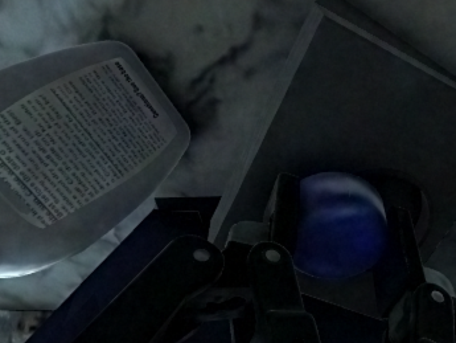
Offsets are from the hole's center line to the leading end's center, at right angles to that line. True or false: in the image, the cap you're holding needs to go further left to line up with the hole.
False

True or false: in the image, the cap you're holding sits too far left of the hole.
True

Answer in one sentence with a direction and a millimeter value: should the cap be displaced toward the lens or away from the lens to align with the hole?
It should be displaced 14.4 mm away from the lens.

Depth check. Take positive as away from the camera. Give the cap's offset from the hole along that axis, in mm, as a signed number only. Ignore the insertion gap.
-14.4

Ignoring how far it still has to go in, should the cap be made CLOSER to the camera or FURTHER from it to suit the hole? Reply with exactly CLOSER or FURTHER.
FURTHER

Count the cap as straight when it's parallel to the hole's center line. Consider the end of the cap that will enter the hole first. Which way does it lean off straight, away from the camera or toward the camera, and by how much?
Toward the camera, 9°

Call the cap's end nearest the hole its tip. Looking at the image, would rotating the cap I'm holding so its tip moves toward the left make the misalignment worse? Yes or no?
No
